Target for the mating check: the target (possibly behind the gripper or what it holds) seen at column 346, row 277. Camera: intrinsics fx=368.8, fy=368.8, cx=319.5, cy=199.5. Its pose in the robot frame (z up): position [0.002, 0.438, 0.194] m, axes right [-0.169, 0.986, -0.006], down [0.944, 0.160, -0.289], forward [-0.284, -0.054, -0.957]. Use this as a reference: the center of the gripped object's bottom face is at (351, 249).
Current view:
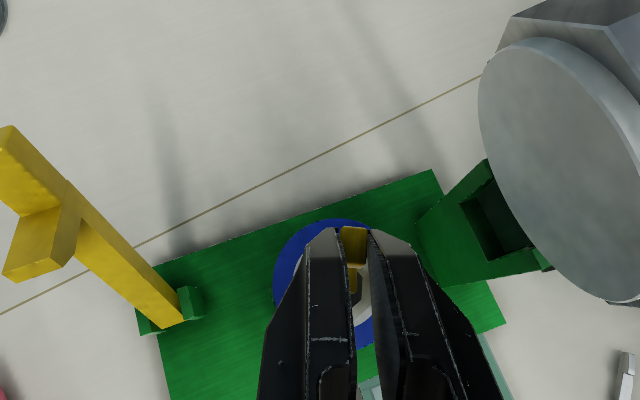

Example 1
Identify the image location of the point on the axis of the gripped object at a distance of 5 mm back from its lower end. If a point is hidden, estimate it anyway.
(352, 246)
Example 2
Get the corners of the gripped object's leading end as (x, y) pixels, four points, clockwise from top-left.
(339, 230), (365, 233), (363, 269), (336, 266)
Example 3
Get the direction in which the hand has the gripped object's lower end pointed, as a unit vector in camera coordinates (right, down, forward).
[0.01, 0.30, 0.95]
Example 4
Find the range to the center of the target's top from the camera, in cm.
14.4 cm
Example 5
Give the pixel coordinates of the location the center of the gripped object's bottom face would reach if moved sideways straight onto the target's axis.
(353, 268)
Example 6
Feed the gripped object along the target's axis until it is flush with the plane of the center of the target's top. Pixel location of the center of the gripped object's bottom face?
(345, 263)
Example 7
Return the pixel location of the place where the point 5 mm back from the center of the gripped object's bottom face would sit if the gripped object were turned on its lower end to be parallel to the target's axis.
(352, 247)
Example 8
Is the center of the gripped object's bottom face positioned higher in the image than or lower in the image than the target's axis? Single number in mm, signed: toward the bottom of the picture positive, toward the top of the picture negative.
-5.6
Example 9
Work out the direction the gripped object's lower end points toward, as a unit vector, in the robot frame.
[0.01, 0.00, -1.00]
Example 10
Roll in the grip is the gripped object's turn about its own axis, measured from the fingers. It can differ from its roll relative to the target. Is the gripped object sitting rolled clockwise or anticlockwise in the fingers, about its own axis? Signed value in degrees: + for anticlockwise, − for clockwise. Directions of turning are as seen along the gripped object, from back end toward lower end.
-7
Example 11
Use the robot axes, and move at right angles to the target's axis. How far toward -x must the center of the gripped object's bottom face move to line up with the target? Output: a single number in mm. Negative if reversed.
-5.5
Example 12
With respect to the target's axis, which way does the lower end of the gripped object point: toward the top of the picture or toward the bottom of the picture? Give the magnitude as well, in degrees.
0°
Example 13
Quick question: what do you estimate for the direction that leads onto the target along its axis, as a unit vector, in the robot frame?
[0.00, 0.00, -1.00]
